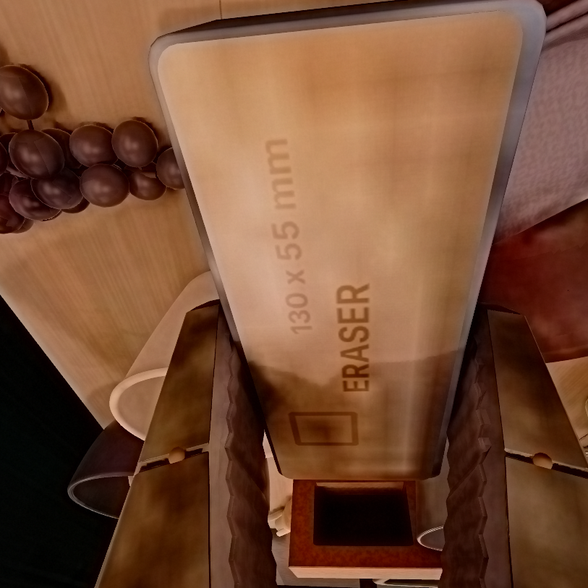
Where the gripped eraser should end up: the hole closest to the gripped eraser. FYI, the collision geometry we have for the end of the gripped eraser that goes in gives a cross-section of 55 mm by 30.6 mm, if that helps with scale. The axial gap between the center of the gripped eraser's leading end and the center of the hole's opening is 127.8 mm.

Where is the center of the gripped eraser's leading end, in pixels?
[356, 439]

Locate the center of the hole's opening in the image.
[361, 512]

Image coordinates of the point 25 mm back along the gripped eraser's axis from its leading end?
[354, 398]

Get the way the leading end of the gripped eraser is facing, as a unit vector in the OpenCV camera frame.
[0.09, 0.79, 0.61]

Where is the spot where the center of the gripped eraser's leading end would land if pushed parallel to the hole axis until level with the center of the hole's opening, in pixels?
[361, 523]

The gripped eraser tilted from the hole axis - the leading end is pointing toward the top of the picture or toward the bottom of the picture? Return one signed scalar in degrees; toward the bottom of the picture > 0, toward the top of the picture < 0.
8

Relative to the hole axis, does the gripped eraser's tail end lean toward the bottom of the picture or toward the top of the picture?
up

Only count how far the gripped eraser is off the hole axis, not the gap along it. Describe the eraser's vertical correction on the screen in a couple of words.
Move it up

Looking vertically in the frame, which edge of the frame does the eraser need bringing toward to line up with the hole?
The top edge

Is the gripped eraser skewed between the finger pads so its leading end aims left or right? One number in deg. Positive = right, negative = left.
1
